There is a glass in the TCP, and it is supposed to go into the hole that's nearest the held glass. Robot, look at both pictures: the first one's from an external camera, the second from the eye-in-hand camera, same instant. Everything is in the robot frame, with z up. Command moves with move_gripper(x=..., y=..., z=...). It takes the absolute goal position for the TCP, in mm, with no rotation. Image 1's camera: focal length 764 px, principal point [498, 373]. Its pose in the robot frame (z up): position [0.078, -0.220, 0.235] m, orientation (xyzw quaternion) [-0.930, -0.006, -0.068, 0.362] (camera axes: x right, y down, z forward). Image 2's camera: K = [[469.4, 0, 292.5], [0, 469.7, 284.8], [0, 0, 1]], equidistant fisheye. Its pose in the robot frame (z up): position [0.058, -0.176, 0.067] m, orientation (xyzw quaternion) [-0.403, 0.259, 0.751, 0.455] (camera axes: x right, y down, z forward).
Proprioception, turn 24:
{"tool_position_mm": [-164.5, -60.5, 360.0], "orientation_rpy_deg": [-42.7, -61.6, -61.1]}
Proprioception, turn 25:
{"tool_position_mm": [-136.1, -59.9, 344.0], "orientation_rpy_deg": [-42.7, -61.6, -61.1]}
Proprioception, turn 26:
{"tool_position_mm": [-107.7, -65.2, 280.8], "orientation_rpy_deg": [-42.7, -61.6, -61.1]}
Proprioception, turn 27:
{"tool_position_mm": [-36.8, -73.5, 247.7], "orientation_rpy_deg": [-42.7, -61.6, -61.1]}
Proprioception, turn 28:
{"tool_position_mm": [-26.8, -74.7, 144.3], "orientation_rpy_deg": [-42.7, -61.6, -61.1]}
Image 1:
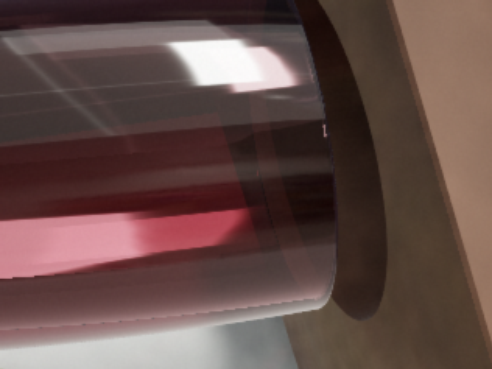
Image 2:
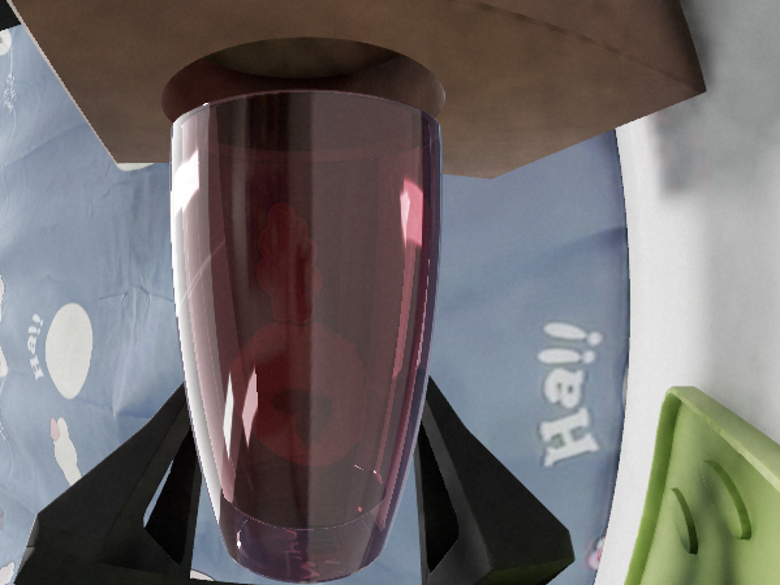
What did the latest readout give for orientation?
[-42.7, -61.6, -61.1]
